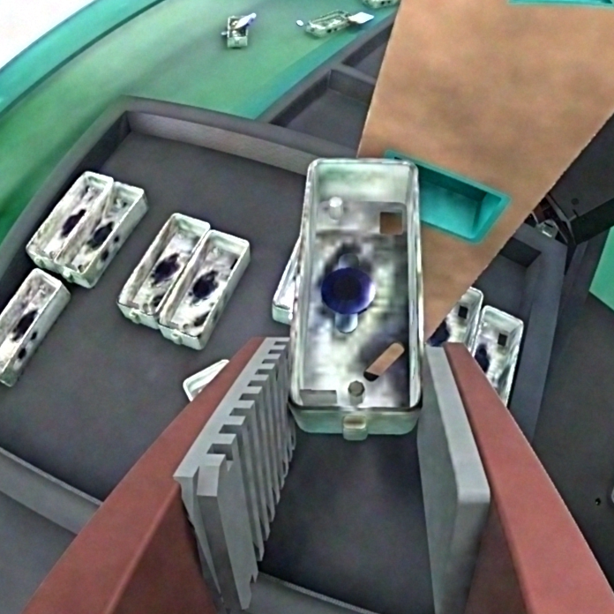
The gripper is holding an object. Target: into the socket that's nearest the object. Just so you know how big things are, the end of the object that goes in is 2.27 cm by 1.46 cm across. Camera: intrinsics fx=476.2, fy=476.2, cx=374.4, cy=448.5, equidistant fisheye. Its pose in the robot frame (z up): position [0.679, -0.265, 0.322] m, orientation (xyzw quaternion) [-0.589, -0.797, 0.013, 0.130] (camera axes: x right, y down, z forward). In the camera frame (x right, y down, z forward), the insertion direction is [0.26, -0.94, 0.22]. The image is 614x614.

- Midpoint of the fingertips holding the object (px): (356, 392)
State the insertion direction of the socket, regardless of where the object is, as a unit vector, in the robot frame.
[-1.00, -0.02, 0.00]
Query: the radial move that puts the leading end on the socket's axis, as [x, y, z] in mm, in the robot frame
[-0.3, 17.8, -4.5]
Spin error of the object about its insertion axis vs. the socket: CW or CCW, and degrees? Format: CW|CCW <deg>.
CCW 10
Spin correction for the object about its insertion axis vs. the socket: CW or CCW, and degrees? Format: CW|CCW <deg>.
CW 10
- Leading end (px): (363, 176)
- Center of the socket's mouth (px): (436, 200)
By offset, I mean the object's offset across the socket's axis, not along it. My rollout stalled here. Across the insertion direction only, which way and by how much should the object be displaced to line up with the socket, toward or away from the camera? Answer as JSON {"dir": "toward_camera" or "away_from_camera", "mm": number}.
{"dir": "away_from_camera", "mm": 4.9}
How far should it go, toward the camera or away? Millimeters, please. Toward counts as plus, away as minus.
-4.9 mm
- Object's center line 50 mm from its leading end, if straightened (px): (288, 373)
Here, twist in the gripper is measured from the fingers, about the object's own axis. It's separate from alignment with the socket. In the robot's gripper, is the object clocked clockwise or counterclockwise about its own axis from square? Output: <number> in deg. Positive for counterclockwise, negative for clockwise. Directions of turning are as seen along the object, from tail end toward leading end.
-1
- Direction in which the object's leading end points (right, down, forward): [0.01, -0.98, 0.21]
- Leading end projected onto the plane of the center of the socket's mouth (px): (369, 163)
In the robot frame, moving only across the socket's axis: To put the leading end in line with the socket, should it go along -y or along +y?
+y
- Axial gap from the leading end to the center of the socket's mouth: 4.8 mm
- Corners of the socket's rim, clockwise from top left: (393, 156), (502, 198), (473, 239), (376, 204)
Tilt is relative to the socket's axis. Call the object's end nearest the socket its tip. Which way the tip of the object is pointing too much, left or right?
It points too much to the left.
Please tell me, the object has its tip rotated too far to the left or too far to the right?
Too far to the left.
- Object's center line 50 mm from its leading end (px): (356, 383)
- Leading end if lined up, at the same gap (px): (432, 213)
